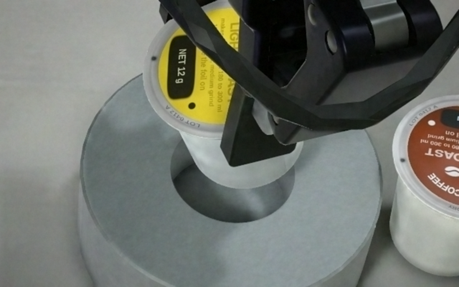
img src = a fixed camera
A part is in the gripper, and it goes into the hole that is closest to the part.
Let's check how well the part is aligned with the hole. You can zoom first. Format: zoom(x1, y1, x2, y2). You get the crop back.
zoom(70, 17, 340, 287)
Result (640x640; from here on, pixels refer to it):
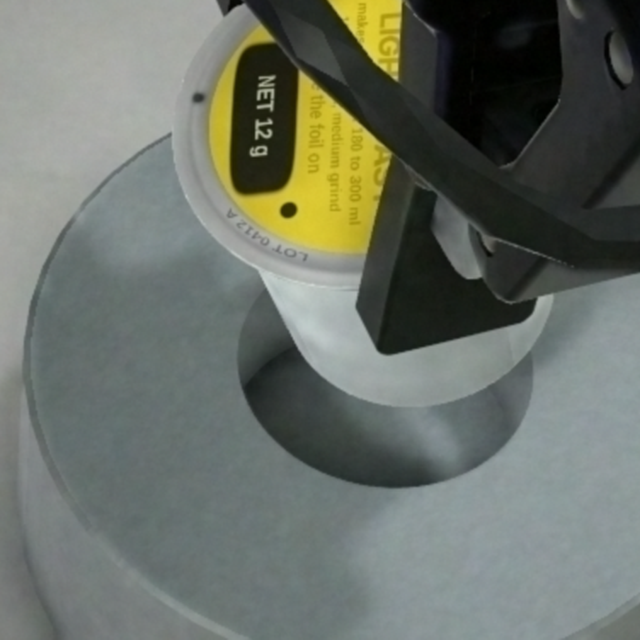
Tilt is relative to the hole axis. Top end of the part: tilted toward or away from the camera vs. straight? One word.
toward
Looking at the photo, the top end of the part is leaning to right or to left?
left
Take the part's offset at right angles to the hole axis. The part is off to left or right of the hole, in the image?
Right
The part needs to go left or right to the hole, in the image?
Left
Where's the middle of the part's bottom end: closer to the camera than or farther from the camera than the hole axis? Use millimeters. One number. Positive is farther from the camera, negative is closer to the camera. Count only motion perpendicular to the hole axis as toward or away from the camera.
5.9
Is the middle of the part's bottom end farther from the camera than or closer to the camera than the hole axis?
Farther
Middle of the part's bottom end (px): x=420, y=290
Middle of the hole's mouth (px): x=385, y=363
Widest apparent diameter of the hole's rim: 297 px
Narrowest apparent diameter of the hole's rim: 239 px
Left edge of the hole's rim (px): x=239, y=337
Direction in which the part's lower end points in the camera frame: [0.16, 0.49, 0.86]
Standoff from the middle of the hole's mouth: 10.0 mm
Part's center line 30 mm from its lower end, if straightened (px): x=445, y=152
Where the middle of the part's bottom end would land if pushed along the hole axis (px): x=412, y=333
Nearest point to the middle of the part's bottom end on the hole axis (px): x=393, y=320
